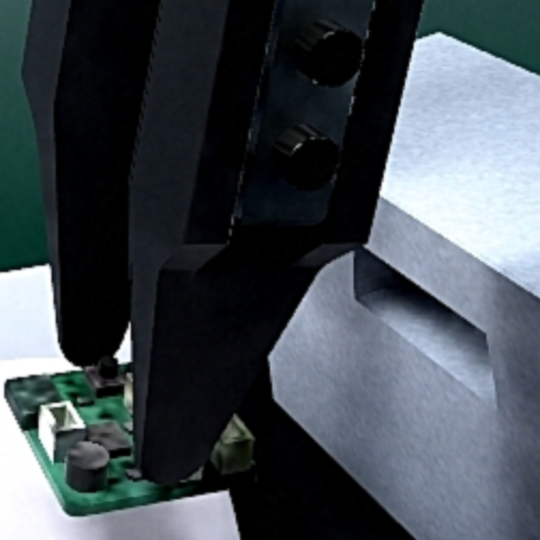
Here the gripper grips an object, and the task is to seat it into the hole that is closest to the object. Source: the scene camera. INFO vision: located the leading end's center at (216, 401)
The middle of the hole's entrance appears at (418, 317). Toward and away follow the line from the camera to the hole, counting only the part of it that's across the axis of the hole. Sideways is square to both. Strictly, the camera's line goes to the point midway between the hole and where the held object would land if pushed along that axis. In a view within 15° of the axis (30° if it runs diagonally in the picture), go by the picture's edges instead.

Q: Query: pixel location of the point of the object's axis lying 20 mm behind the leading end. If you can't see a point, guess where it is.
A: (57, 425)
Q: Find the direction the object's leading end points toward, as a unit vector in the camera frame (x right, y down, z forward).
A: [0.95, -0.06, 0.30]
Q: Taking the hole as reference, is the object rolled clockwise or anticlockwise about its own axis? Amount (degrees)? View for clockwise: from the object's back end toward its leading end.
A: clockwise, 3°
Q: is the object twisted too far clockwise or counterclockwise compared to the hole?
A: clockwise
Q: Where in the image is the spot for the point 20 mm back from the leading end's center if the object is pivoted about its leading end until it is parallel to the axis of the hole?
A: (63, 462)
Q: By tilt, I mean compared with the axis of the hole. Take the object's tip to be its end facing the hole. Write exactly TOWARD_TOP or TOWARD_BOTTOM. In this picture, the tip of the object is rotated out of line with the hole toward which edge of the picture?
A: TOWARD_BOTTOM
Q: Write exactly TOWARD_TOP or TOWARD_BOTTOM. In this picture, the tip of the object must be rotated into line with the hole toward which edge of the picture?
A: TOWARD_TOP
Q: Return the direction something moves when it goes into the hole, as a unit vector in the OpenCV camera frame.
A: [0.92, -0.28, 0.27]
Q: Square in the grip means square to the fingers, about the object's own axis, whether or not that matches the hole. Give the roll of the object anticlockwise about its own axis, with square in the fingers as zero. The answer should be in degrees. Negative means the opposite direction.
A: -2
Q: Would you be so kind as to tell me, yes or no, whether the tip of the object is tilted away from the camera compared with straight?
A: Yes
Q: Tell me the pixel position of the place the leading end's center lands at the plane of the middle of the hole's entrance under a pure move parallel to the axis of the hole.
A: (419, 319)
